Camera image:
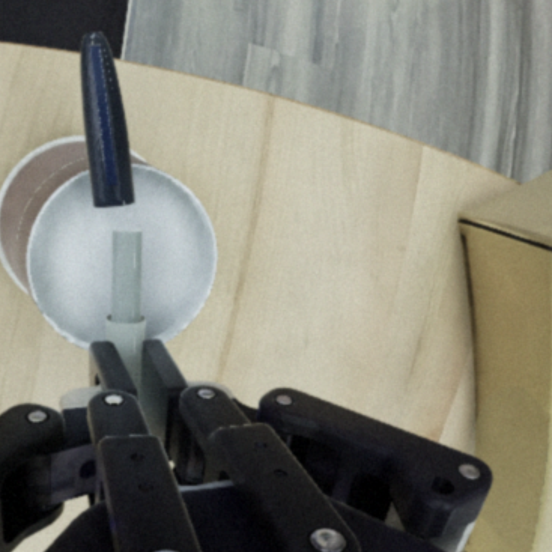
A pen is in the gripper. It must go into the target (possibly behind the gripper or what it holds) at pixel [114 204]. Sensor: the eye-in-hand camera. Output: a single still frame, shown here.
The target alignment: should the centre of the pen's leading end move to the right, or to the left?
left

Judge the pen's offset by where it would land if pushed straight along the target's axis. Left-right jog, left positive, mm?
3.0 mm

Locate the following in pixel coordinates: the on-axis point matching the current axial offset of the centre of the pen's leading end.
(117, 231)

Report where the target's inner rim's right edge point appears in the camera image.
(132, 203)

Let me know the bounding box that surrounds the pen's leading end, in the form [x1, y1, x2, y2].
[112, 228, 142, 232]

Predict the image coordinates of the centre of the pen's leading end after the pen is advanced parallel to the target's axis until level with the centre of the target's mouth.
(124, 204)

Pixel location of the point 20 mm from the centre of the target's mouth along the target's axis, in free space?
(121, 271)

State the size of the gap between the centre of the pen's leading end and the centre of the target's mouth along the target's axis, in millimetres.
7.7 mm

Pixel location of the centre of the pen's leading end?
(127, 230)

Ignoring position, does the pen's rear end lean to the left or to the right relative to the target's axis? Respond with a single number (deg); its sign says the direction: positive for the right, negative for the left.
-6

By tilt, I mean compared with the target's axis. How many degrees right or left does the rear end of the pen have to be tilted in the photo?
6° right.

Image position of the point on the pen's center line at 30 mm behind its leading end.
(125, 328)

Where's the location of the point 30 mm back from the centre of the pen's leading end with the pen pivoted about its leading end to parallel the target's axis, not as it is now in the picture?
(136, 328)

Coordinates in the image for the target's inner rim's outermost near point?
(114, 206)

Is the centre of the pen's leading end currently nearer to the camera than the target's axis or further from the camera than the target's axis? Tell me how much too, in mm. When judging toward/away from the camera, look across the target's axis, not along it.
Unclear from this view: somewhere between 12.0 mm nearer and 10.0 mm further. I'd look again from closer, or from another side.

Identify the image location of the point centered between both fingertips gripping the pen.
(124, 368)
